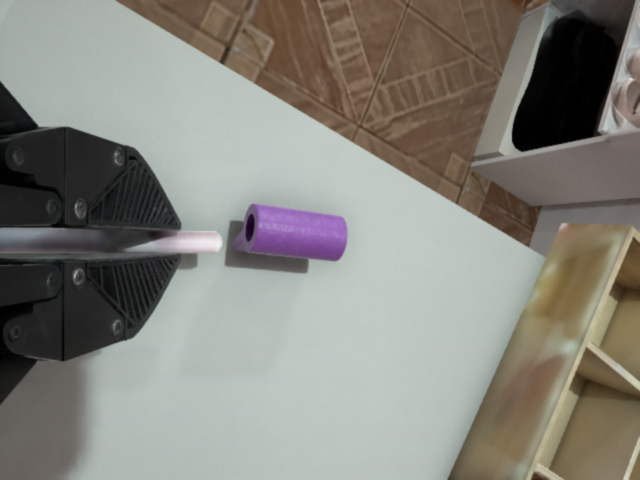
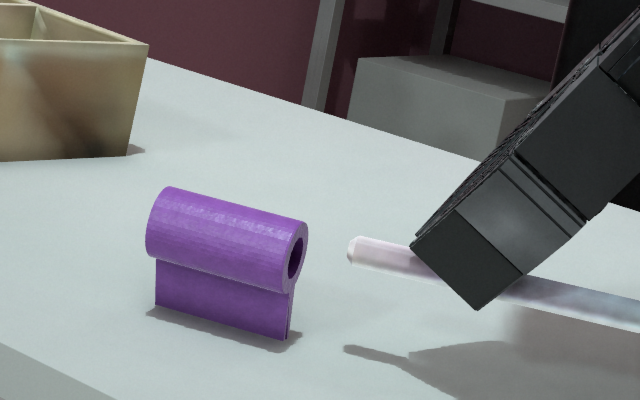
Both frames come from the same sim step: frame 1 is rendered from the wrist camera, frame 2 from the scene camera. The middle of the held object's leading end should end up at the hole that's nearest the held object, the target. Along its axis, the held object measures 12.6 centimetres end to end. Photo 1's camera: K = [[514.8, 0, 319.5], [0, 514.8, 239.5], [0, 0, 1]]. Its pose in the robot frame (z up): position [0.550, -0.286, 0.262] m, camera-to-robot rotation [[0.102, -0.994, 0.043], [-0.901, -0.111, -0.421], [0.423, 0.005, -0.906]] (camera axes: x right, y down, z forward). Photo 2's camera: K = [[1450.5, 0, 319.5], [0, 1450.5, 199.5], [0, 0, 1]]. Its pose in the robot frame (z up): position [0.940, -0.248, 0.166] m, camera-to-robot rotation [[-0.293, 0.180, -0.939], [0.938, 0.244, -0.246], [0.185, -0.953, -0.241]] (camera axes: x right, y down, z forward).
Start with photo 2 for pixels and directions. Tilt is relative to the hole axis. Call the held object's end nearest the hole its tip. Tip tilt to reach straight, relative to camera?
5° away from the camera.

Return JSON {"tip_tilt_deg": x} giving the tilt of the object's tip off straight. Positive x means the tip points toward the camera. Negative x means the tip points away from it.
{"tip_tilt_deg": 5}
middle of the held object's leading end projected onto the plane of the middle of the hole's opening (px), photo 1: (251, 245)
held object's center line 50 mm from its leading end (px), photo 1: (86, 240)
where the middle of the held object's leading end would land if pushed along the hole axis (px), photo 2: (306, 237)
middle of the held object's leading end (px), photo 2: (349, 249)

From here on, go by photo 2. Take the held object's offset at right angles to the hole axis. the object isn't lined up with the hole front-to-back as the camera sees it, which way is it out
back, away from the camera

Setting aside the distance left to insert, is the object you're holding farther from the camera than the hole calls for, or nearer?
Farther
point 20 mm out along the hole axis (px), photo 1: (203, 221)

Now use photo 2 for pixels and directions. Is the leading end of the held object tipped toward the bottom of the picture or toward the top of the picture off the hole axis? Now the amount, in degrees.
down, 2 degrees

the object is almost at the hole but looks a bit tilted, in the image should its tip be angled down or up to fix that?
its tip should be angled up.
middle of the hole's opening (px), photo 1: (249, 227)
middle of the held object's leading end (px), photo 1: (220, 242)
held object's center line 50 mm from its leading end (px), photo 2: (522, 289)
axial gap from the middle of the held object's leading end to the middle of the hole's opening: 12.9 mm
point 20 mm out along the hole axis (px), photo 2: (362, 276)
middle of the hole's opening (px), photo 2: (295, 258)

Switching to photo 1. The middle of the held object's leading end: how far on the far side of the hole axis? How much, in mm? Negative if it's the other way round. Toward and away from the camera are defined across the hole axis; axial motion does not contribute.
-4.7

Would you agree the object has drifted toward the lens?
Yes
